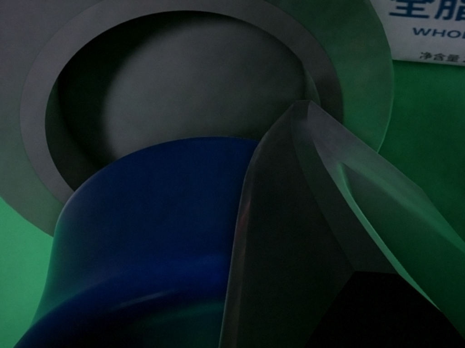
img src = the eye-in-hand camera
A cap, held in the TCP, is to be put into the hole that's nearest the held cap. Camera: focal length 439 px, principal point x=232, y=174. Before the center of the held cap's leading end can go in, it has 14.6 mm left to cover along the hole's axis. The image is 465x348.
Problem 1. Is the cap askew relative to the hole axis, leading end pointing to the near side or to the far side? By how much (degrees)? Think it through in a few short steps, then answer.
If it were straight, the cap would be seen about 51° from end-on
It's seen about 52° from end-on
Its back end leans 52 - 51 = 1° to the far side, so its leading end points to the near side
Answer: near side, 1 degree
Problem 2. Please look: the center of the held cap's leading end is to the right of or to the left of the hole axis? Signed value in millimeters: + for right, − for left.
0.7
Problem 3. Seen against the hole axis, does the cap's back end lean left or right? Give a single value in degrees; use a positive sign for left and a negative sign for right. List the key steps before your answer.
Leading end at x=201, y=243
10 mm back along its center line: x=209, y=300
If it were straight, that would be at x=206, y=300
The difference has a component of 3.0 px right
At about 7.23 px/mm, that's 3.0 / 7.23 = 0.4 mm
Its back end leans asin(0.4 / 10) = 2° that way, so its leading end points left
Answer: -2
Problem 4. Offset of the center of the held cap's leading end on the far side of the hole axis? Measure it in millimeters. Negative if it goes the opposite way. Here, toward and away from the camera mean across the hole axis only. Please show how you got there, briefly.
Leading end at x=201, y=243, hole at x=189, y=144
Gap along the axis ≈ 14.6 mm
Pushed straight in, it lands at x=196, y=180
Its miss has a component of 36.6 px to the far side
Scale that way ≈ 4.38 px/mm
Offset = 36.6 / 4.38 = 8.4 mm
Answer: 8.4
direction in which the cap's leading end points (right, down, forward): [-0.16, -0.67, 0.72]
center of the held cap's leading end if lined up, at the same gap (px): x=194, y=206
